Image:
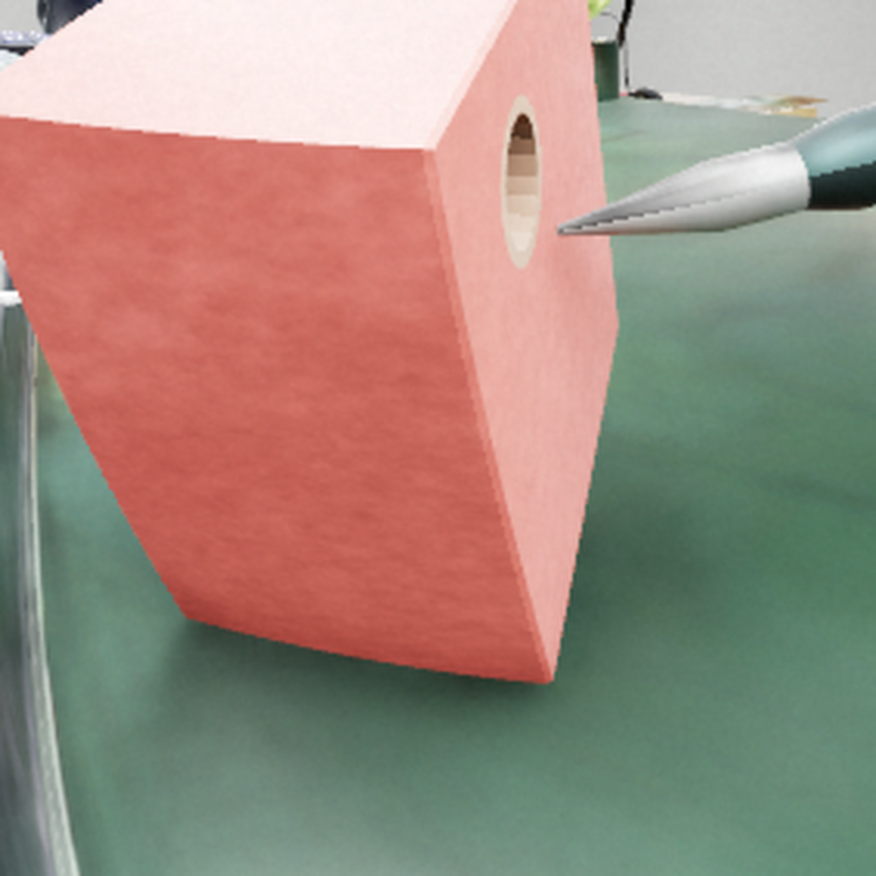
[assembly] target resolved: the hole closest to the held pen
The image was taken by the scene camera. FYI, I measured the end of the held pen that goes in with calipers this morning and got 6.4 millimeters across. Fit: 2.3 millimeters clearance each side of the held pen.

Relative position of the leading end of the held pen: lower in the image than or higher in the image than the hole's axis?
Lower
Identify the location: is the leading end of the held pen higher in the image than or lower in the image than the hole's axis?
Lower
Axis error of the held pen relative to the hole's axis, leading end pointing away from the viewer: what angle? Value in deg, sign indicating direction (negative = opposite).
-20
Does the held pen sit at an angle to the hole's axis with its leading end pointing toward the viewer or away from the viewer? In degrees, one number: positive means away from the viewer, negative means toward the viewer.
-20
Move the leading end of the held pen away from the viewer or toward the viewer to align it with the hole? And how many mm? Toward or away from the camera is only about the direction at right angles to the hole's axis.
Toward, 8 mm
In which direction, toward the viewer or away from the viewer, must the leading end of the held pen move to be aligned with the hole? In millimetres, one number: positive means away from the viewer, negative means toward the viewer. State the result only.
-8
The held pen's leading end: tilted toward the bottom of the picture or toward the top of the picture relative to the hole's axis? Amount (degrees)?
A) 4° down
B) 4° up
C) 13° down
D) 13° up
C
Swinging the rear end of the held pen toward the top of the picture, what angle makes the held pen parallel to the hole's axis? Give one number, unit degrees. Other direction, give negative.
-13
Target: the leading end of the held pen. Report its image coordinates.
[557, 231]
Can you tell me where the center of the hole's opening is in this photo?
[522, 181]
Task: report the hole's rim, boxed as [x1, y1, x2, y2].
[505, 113, 537, 250]
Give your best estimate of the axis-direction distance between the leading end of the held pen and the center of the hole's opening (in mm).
1 mm
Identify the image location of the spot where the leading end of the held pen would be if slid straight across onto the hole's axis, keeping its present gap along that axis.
[536, 182]
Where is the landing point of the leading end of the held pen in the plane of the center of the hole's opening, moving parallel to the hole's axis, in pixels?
[544, 230]
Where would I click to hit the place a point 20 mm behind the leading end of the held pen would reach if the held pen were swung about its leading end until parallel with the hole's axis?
[789, 231]
